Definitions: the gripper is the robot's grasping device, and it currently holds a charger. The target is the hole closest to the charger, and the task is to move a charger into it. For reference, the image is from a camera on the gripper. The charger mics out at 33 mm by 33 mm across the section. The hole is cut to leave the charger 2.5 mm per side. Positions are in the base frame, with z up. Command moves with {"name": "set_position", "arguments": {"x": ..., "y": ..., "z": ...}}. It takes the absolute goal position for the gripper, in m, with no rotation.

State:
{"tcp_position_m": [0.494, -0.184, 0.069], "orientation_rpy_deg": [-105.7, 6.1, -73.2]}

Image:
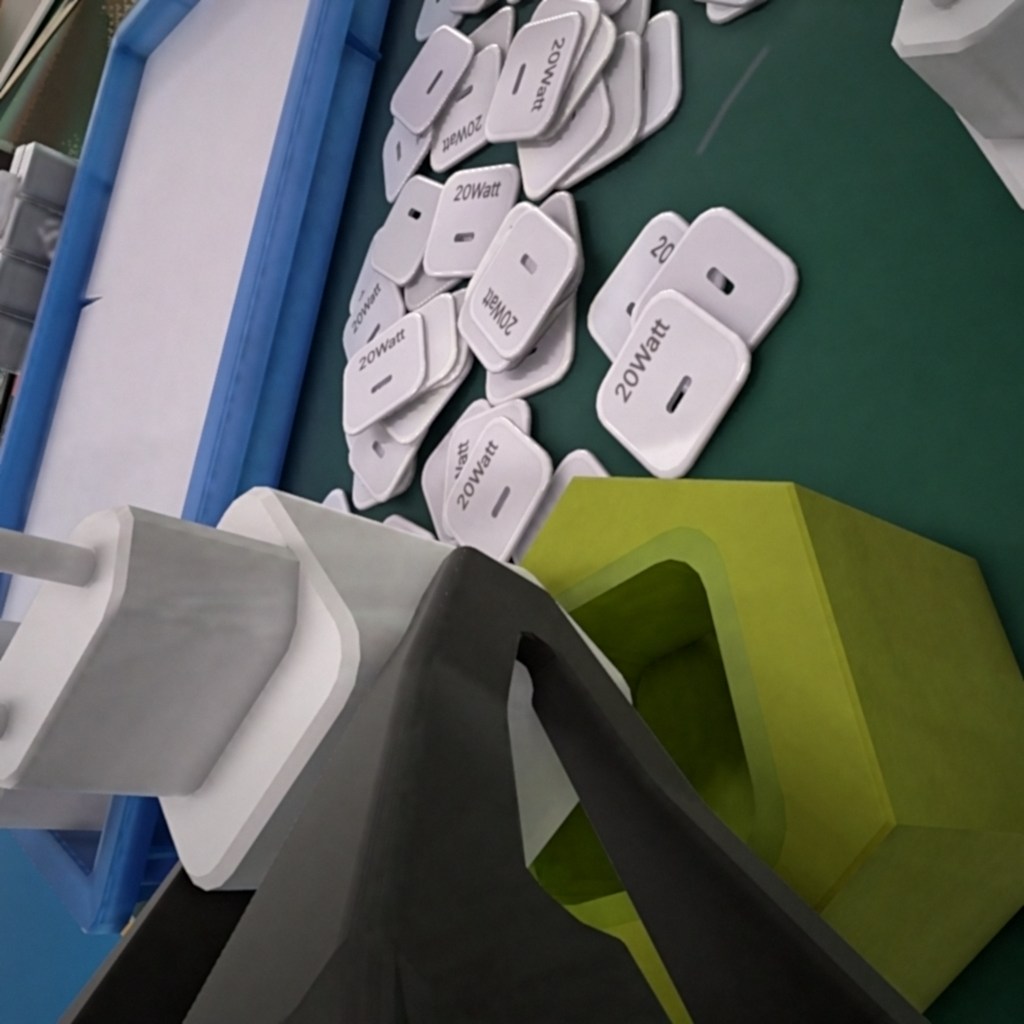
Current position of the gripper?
[0.494, -0.184, 0.069]
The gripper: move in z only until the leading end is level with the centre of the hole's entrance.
{"name": "set_position", "arguments": {"x": 0.494, "y": -0.184, "z": 0.061}}
